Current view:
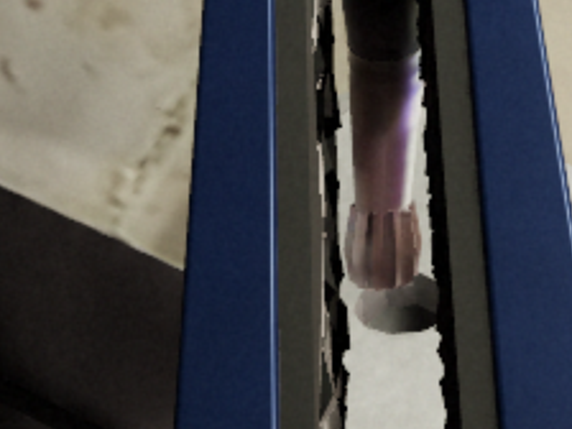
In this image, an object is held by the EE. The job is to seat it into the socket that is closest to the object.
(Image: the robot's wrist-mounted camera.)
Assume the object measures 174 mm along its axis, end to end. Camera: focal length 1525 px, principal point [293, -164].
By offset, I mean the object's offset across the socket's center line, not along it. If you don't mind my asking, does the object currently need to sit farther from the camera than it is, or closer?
farther
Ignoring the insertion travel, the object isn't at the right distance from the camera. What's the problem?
It's too close to the camera.
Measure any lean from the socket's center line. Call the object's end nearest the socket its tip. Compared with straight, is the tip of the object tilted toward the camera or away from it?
The tip is tilted 10° toward the camera.
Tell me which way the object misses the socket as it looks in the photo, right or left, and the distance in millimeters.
Left, 2 millimeters
